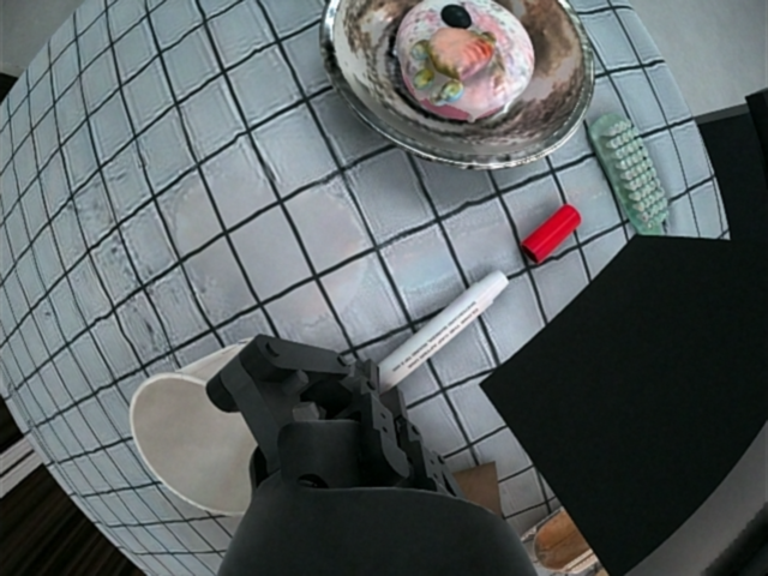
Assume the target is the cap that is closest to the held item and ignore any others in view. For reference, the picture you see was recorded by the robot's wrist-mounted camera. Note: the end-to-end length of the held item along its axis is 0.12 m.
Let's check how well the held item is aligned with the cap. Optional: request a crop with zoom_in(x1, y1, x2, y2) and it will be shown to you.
zoom_in(430, 210, 550, 330)
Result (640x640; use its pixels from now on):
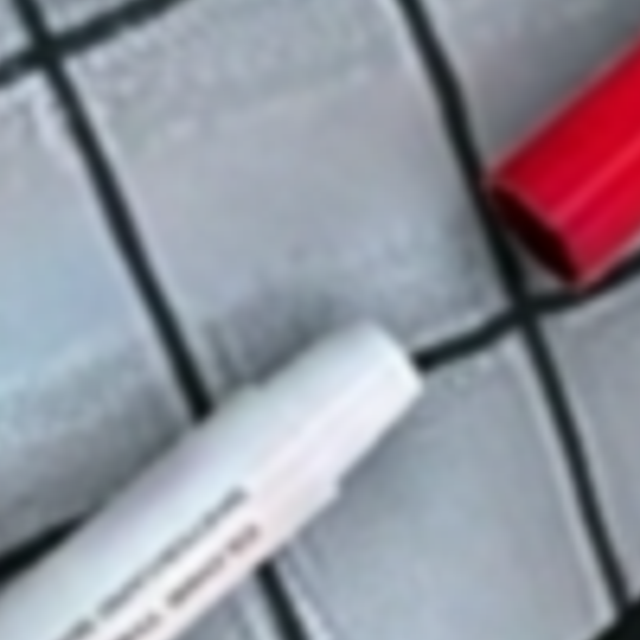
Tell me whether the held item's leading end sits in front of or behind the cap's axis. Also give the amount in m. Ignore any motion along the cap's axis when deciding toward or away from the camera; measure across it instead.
Can't tell exactly from this view: somewhere between 0.0040 m in front and 0.0070 m behind. I'd look again from closer, or from another side.
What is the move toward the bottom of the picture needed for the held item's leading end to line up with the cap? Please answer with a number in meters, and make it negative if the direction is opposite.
0.0008
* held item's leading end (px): [388, 351]
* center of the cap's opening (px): [532, 233]
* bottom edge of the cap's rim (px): [574, 282]
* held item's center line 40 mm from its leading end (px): [104, 602]
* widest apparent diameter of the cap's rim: 127 px
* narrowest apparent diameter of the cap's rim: 32 px
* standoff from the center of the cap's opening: 0.0199 m
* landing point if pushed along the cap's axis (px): [523, 231]
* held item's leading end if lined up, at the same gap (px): [396, 355]
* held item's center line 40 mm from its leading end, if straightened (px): [101, 598]
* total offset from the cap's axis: 0.0024 m
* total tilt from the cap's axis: 5 degrees
